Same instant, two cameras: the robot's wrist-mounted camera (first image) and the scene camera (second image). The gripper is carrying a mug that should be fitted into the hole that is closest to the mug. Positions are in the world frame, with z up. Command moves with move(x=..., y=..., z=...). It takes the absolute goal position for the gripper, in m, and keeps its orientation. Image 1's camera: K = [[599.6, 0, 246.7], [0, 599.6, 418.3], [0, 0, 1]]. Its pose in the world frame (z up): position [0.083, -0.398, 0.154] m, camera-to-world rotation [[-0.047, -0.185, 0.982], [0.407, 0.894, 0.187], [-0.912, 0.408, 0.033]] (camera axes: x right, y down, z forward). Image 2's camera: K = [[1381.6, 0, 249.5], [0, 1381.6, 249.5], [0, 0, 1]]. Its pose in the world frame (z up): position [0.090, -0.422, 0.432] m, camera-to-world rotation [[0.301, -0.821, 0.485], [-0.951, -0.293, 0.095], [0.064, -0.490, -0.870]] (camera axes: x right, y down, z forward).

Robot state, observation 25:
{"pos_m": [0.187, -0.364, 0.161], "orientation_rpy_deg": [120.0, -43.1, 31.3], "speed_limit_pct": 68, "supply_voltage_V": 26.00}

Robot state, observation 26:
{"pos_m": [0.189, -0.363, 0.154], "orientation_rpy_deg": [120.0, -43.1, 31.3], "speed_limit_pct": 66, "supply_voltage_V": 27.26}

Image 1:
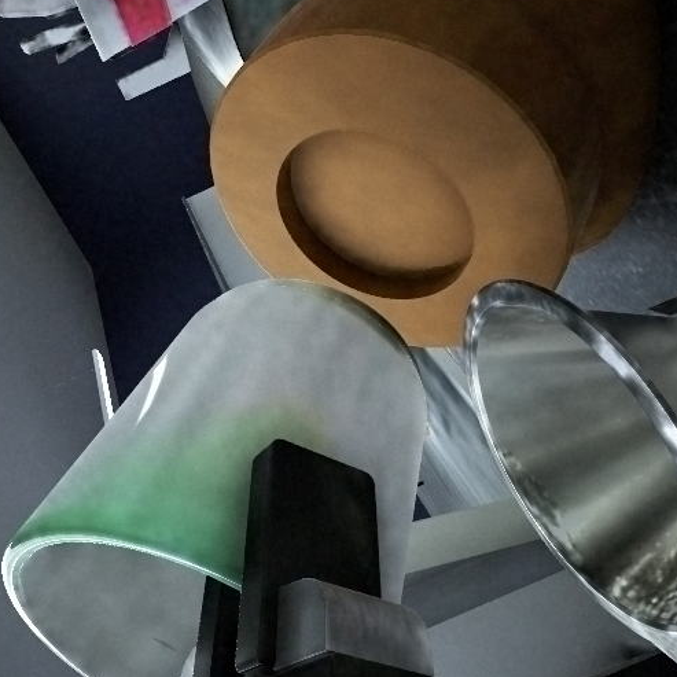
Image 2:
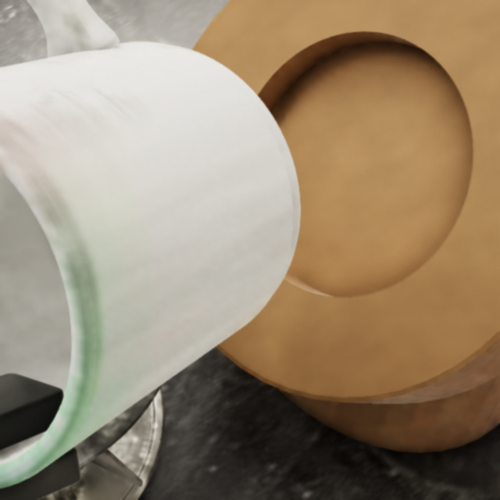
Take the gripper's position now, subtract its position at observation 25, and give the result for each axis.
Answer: [0.002, 0.001, -0.007]

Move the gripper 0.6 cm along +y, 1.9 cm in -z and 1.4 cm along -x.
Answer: move(x=0.175, y=-0.357, z=0.135)

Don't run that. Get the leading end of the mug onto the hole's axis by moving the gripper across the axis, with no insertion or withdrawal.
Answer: move(x=0.207, y=-0.362, z=0.165)

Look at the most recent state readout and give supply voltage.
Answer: 27.26 V
